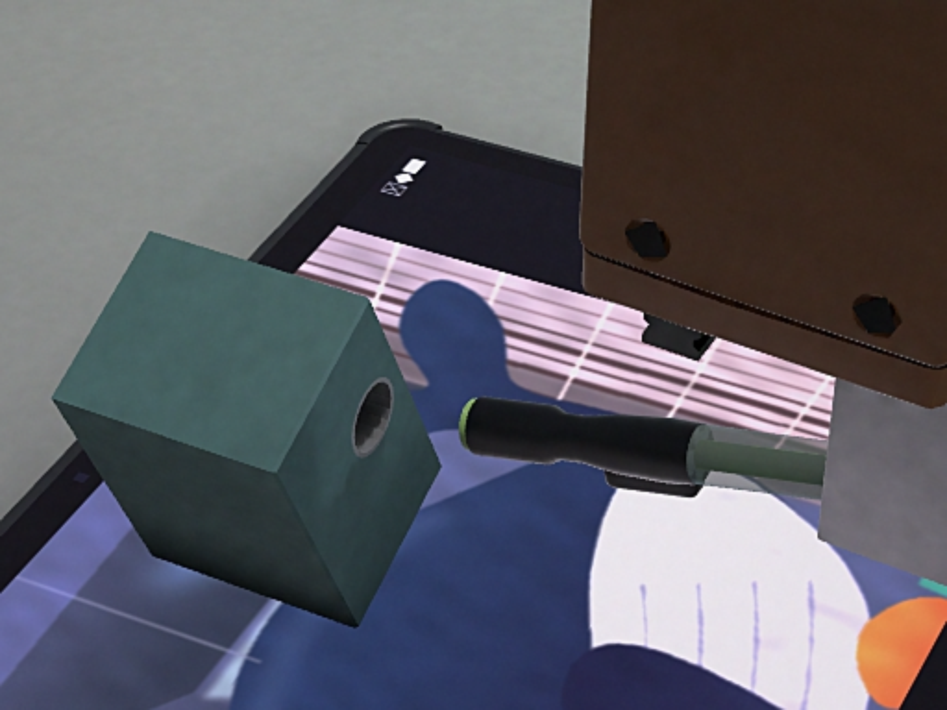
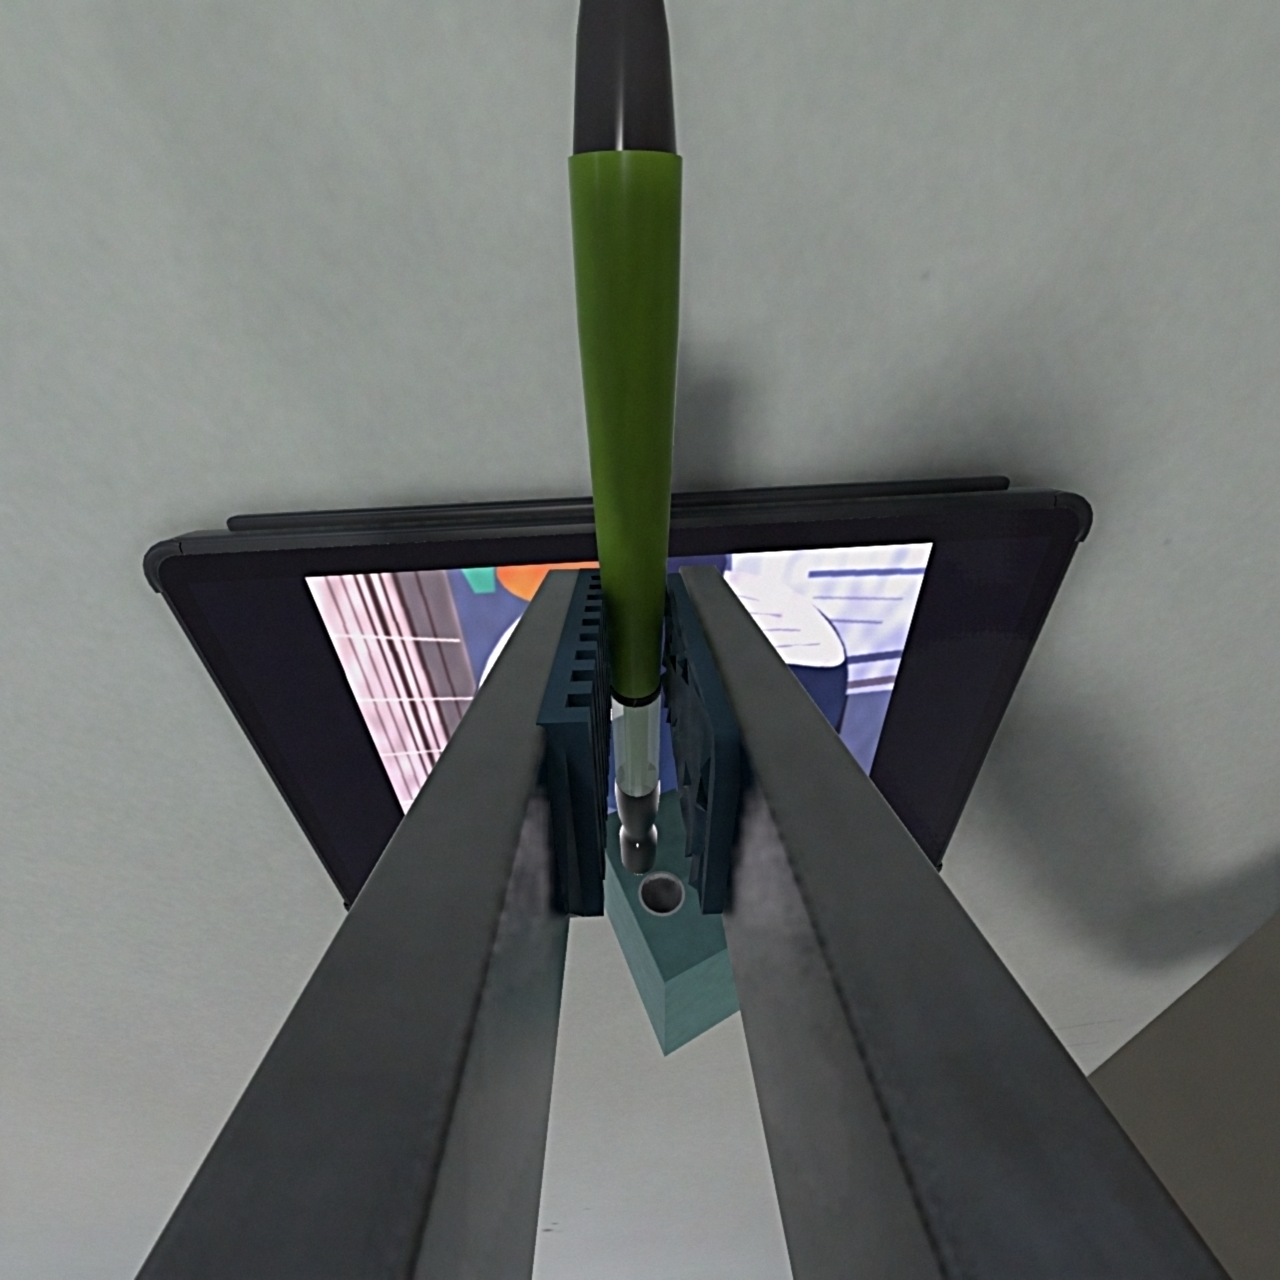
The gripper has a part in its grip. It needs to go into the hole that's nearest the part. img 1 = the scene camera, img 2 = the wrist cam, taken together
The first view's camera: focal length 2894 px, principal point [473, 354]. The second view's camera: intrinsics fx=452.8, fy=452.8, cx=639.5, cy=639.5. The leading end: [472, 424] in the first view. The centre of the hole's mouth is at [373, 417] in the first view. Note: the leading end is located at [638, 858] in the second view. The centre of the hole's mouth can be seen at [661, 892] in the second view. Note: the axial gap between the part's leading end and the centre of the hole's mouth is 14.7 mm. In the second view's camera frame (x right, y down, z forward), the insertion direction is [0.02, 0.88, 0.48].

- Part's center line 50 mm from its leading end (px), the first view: [757, 461]
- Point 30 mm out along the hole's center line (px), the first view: [541, 471]
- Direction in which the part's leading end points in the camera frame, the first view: [-0.85, -0.10, 0.51]
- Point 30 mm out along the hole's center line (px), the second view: [661, 821]
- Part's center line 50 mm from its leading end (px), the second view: [636, 750]
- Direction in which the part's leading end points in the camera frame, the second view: [0.01, 0.75, 0.66]
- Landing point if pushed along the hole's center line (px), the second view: [640, 891]
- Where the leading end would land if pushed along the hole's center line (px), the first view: [392, 399]
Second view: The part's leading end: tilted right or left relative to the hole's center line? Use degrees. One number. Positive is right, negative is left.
-1
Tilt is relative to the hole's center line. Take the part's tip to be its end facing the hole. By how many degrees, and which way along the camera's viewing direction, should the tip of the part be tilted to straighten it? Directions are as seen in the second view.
13° toward the camera
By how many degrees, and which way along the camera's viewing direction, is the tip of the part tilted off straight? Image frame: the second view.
13° away from the camera
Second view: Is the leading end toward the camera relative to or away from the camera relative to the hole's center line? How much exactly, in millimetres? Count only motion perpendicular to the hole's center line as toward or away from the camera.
Away, 0.4 mm
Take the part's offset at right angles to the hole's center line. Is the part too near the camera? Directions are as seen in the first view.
No
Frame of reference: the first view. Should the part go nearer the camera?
Yes
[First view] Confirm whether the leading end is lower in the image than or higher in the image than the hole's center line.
Higher
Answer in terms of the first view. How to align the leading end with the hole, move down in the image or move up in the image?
Down
